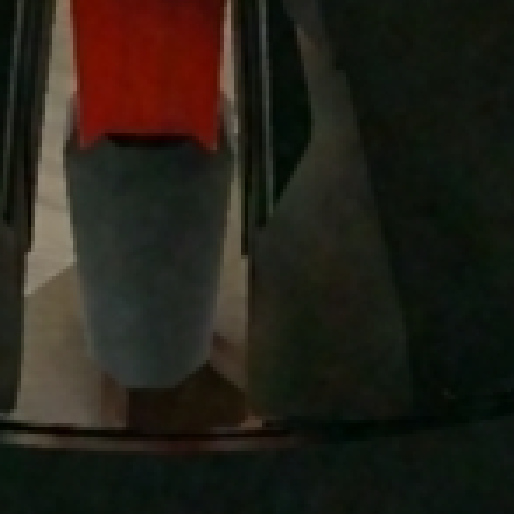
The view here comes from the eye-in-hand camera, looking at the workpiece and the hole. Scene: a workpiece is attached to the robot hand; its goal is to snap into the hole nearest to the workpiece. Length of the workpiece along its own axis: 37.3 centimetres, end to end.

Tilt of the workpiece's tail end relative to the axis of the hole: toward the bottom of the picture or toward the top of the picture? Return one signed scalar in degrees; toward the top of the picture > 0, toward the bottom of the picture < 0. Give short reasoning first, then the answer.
Leading end at (149, 340)
50 mm back along its center line: (149, 238)
If it were straight, that would be at (130, 273)
The difference has a component of 35.1 px toward the top of the picture
At about 5.04 px/mm, that's 35.1 / 5.04 = 7.0 mm
Its tail end leans asin(7.0 / 50) = 8° that way, so its leading end points toward the bottom of the picture
Final answer: +8
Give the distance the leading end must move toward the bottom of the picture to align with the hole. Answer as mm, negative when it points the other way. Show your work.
Leading end at (149, 340), hole at (182, 397)
Gap along the axis ≈ 5.5 mm
Pushed straight in, it lands at (151, 345)
Its miss has a component of 51.7 px toward the top of the picture
Scale that way ≈ 4.01 px/mm
Offset = 51.7 / 4.01 = 12.9 mm
Final answer: +12.9
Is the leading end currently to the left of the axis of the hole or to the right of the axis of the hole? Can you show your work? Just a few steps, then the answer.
Leading end at (149, 340), hole at (182, 397)
Gap along the axis ≈ 5.5 mm
Pushed straight in, it lands at (151, 345)
Its miss has a component of 31.3 px to the left
Scale that way ≈ 4.89 px/mm
Offset = 31.3 / 4.89 = 6.4 mm
Final answer: left
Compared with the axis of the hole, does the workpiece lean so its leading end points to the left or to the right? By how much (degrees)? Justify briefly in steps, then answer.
Leading end at (149, 340)
50 mm back along its center line: (149, 238)
If it were straight, that would be at (130, 273)
The difference has a component of 18.3 px to the right
At about 6.09 px/mm, that's 18.3 / 6.09 = 3.0 mm
Its tail end leans asin(3.0 / 50) = 3° that way, so its leading end points to the left
Final answer: left, 3°
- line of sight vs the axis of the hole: 11°
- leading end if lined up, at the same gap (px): (181, 392)
